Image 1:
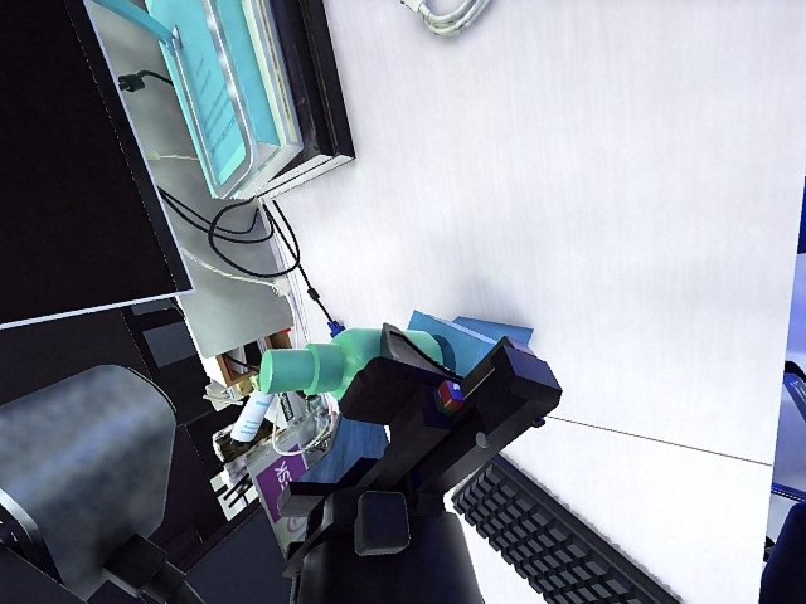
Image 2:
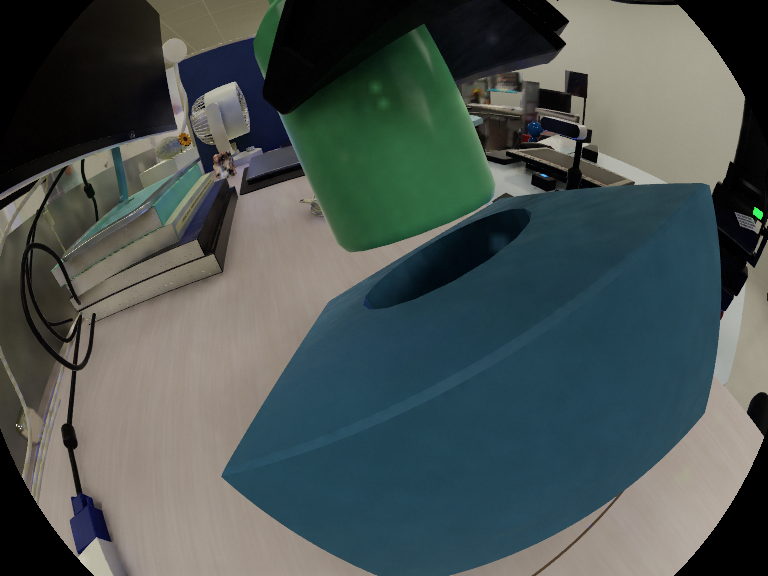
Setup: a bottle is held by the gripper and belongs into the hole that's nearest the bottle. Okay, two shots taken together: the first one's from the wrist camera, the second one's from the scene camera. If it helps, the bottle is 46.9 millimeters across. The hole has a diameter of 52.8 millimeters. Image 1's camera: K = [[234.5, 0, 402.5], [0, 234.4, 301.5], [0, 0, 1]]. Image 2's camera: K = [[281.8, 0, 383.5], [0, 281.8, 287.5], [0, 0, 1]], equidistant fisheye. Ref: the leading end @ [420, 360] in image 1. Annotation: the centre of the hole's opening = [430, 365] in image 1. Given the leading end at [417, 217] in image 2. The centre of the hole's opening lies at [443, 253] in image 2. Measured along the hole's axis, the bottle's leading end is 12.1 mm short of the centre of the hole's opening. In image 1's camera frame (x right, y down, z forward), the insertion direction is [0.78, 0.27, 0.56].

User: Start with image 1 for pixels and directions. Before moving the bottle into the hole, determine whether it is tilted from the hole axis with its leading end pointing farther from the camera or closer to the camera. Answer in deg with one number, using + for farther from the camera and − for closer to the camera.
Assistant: +7

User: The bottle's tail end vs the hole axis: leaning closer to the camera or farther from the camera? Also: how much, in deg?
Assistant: 7° closer

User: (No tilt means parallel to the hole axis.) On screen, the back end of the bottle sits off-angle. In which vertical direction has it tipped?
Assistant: Down
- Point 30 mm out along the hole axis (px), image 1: [402, 361]
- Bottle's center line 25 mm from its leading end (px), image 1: [397, 361]
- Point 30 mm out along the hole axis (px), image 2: [387, 160]
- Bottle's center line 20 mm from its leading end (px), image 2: [390, 152]
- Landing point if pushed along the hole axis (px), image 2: [438, 253]
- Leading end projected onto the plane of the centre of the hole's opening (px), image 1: [431, 361]
